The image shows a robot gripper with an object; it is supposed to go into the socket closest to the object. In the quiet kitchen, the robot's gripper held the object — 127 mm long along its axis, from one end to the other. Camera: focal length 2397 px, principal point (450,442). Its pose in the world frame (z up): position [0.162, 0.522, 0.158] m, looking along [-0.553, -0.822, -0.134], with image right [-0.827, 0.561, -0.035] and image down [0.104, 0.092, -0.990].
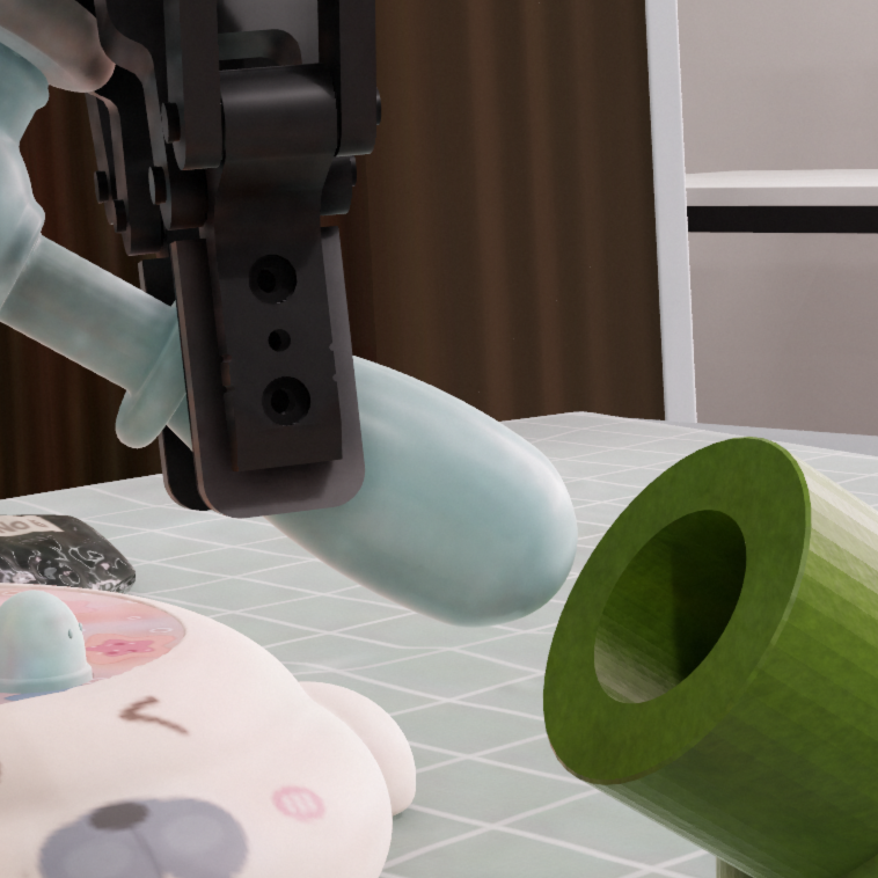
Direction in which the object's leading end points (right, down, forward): [0.86, 0.47, 0.21]

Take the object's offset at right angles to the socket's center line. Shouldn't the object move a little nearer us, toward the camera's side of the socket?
No

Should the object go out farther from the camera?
Yes
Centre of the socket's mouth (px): (668,604)
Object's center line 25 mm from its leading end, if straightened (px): (431,495)

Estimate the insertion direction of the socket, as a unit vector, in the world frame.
[-0.82, 0.13, -0.56]
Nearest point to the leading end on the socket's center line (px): (527,517)

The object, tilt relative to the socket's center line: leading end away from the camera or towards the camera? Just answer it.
Towards

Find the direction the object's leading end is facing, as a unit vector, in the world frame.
[-0.78, 0.35, -0.52]
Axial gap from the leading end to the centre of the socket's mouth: 30 mm

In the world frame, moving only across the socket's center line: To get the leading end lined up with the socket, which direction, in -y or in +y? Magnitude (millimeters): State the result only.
18 mm -y
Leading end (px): (563,576)
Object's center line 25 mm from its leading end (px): (416,496)
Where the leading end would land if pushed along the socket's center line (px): (710,665)
